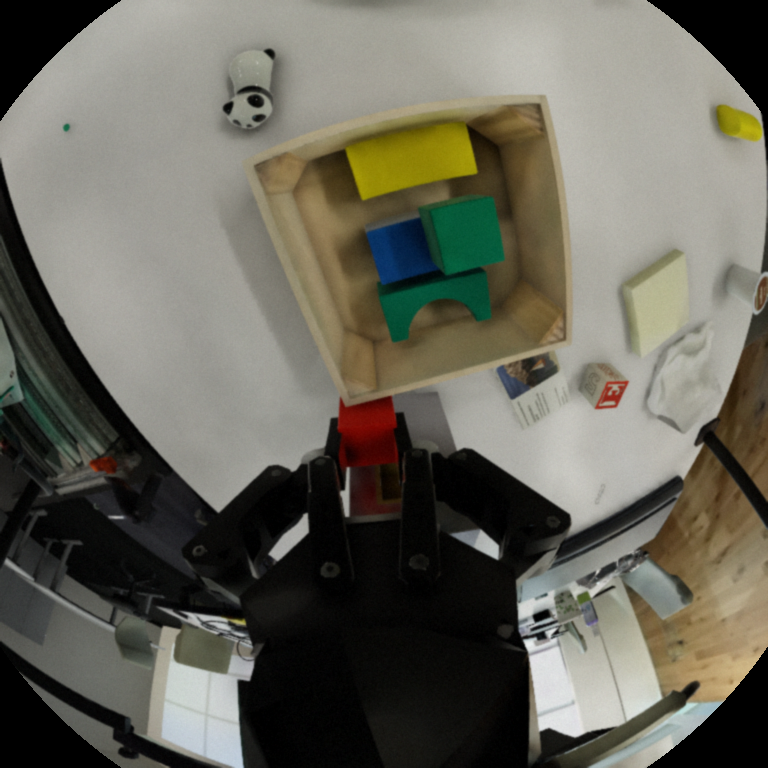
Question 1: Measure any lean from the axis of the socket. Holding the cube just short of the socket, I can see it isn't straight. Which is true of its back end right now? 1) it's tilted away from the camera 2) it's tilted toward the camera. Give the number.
1

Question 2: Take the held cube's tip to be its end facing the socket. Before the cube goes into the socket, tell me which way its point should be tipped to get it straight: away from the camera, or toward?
Away

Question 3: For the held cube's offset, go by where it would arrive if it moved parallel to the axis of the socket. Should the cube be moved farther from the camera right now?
No

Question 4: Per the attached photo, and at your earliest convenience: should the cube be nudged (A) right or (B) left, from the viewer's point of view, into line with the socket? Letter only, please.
A
